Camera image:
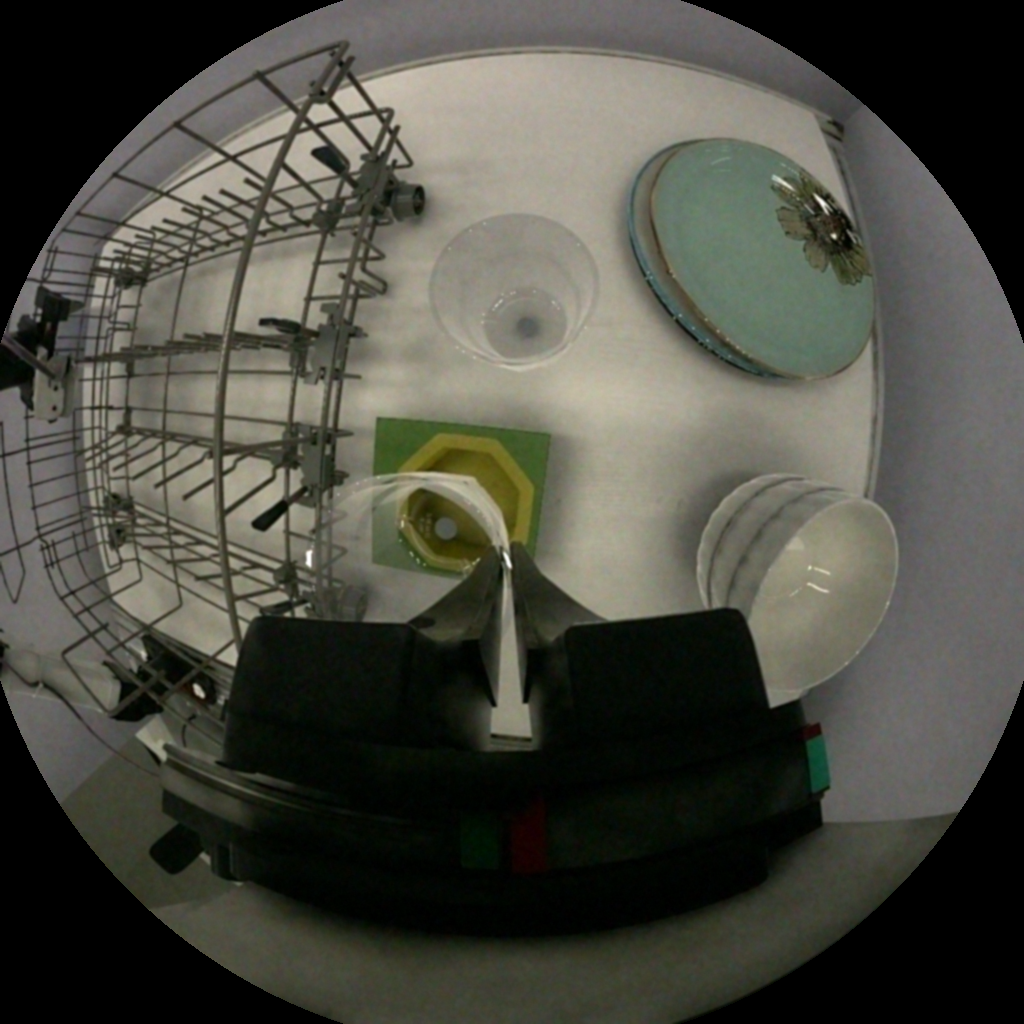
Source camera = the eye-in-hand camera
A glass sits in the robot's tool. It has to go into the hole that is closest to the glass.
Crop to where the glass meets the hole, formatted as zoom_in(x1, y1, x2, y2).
zoom_in(320, 400, 610, 690)
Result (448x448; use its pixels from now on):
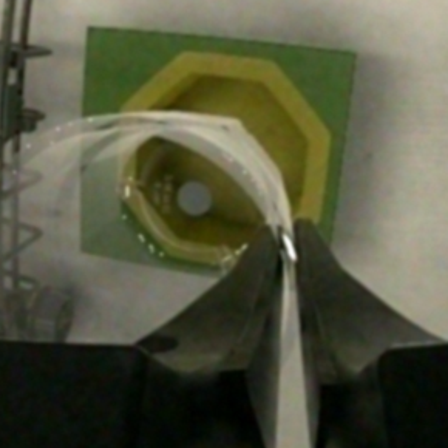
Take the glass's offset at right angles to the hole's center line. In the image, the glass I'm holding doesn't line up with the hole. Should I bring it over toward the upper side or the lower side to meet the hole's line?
upper
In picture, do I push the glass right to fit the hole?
Yes
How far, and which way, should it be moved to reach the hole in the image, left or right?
5.9 mm right
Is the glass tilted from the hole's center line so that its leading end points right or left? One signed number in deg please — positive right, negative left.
-5
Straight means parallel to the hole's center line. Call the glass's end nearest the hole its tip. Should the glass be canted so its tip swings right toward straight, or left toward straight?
Right
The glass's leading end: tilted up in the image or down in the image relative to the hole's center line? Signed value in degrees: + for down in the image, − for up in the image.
+1
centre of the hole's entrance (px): (217, 163)
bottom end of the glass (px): (197, 194)
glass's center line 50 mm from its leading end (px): (166, 236)
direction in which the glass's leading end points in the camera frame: [0.03, -0.22, 0.97]
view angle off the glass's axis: 19 degrees
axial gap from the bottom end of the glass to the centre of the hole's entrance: 9.1 mm
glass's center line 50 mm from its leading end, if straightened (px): (152, 238)
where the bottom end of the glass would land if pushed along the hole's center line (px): (204, 187)
